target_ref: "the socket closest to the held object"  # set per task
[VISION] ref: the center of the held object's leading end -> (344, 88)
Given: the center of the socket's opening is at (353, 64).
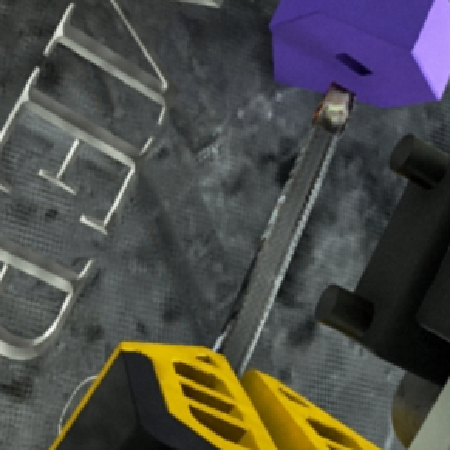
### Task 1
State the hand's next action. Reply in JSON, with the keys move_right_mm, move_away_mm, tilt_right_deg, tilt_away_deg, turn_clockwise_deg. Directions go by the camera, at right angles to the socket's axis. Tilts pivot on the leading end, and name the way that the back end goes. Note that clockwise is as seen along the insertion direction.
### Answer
{"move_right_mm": -0.4, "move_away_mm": -3.0, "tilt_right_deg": -1, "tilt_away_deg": -1, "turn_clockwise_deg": 10}

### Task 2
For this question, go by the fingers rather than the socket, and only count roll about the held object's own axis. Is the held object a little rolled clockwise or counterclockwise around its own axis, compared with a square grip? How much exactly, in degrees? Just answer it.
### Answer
1 degree counterclockwise
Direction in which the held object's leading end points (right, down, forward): [0.39, -0.90, 0.21]
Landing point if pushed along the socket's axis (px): (352, 70)
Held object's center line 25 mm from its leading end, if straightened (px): (300, 187)
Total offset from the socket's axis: 3 mm
